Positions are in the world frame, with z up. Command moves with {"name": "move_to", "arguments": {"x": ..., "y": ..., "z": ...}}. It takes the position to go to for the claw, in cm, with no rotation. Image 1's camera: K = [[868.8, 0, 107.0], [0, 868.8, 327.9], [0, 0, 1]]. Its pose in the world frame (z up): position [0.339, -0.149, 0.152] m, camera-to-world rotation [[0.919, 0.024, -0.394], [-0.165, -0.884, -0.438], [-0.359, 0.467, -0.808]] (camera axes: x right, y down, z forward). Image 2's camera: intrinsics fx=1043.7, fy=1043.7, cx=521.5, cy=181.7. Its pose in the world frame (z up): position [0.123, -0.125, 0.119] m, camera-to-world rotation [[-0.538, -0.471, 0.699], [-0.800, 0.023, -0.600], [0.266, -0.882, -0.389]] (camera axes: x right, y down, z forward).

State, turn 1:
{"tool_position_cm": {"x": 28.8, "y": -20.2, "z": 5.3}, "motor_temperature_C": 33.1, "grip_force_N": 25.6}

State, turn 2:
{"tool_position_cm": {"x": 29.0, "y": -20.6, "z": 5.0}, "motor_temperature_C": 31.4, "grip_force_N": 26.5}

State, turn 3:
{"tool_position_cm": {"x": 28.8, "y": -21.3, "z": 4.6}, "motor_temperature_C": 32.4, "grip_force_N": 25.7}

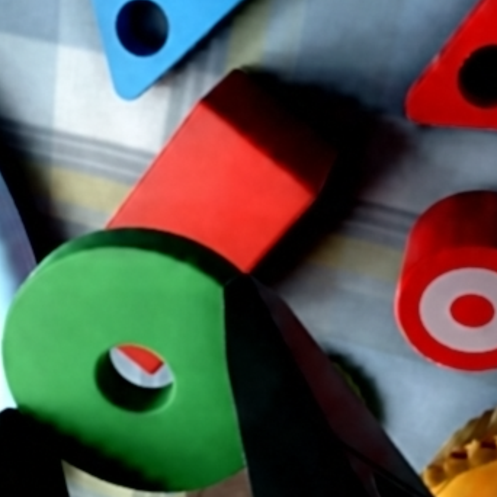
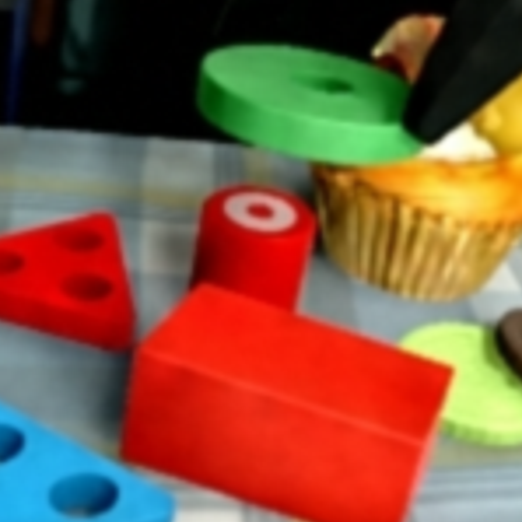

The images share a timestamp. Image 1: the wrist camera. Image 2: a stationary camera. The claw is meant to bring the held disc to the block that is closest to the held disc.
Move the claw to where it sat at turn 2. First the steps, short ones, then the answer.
Now at {"x": 28.8, "y": -21.3, "z": 4.6}
Move by {"x": 0.2, "y": 0.7, "z": 0.4}
x: 28.8 + 0.2 = 29.0
y: -21.3 + 0.7 = -20.6
z: 4.6 + 0.4 = 5.0
Answer: {"name": "move_to", "arguments": {"x": 29.0, "y": -20.6, "z": 5.0}}

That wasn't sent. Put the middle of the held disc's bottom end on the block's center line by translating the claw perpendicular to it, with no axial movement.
{"name": "move_to", "arguments": {"x": 27.7, "y": -21.6, "z": 4.6}}
